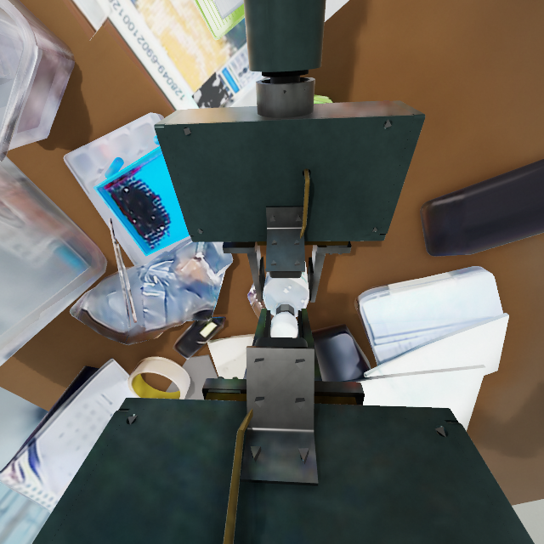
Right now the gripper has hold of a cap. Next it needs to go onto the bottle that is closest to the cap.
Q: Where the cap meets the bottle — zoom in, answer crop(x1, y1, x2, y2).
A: crop(220, 270, 320, 370)
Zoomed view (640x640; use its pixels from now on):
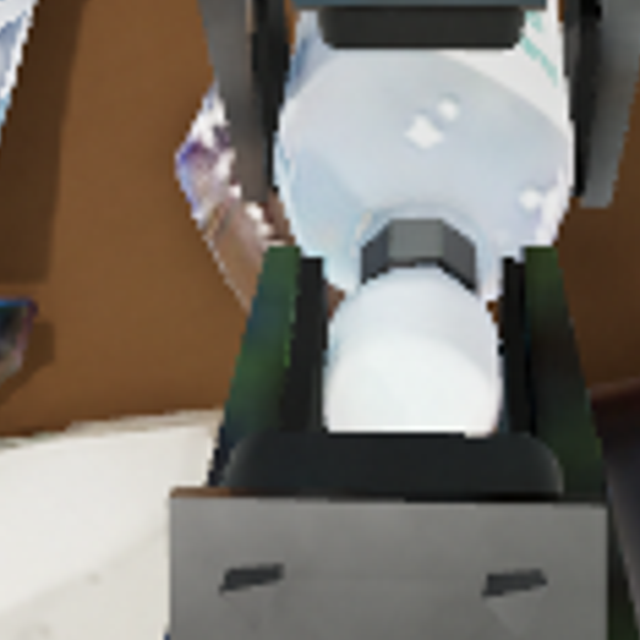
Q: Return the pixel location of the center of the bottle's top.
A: [419, 308]
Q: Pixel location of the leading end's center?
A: [412, 348]
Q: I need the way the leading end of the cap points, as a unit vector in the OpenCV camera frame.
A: [0.07, -0.35, 0.94]
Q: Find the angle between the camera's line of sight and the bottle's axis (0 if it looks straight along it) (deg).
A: 38.7°
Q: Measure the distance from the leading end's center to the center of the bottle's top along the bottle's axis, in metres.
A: 0.0118 m
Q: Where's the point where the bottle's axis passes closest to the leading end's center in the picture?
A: [417, 366]
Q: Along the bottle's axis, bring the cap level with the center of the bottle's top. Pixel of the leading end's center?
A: [414, 289]
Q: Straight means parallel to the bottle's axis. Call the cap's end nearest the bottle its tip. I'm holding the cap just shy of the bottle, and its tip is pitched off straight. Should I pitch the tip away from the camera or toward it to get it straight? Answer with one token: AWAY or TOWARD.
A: TOWARD
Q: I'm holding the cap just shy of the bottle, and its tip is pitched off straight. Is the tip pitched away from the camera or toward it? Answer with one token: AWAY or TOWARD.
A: AWAY
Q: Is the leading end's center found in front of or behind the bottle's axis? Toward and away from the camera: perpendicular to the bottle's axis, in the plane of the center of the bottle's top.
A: In front
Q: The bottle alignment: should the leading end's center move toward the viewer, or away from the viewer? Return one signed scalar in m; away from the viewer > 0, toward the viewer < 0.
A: +0.0030
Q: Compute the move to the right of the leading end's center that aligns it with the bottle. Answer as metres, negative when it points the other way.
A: +0.0007
